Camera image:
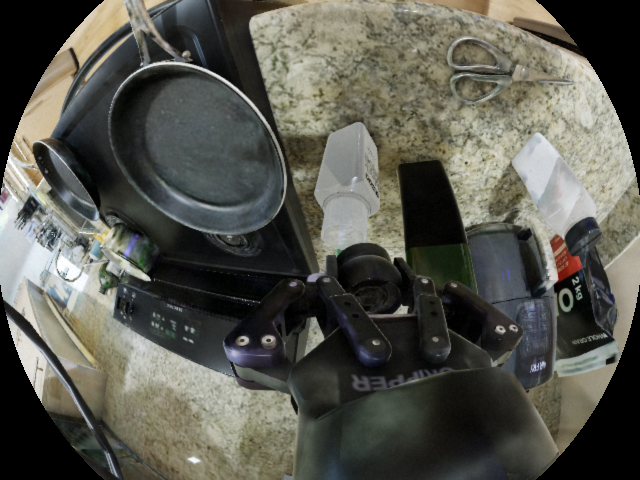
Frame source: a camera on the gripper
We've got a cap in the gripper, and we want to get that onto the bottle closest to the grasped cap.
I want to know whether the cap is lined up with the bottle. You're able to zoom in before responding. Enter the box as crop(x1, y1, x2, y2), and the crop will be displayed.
crop(300, 200, 440, 340)
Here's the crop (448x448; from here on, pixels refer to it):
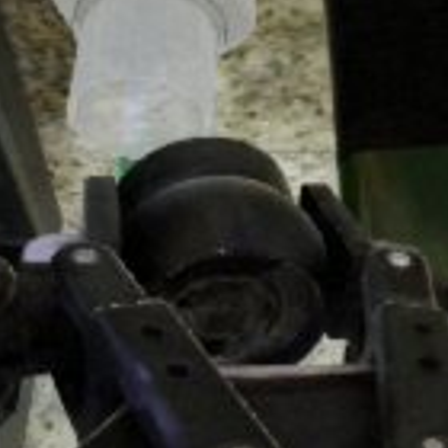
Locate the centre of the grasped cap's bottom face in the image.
[199, 213]
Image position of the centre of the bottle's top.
[139, 121]
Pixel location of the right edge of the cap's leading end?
[289, 211]
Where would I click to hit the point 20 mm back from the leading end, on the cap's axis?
[211, 268]
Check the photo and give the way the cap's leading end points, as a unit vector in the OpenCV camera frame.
[0.01, -0.54, 0.84]
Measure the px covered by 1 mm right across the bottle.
3.6
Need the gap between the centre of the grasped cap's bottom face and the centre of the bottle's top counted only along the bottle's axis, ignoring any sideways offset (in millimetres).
29 mm
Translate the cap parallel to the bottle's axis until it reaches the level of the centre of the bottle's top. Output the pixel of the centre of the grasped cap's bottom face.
[205, 119]
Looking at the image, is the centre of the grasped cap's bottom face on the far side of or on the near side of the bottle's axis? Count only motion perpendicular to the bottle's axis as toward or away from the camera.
Near side
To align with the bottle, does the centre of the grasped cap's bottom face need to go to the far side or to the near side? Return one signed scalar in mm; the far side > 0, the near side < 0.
4
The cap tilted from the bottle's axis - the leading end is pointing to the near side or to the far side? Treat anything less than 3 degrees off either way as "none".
Far side
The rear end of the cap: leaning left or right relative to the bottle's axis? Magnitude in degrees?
Right, 9 degrees
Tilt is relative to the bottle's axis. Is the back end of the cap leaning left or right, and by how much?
Right, 9°
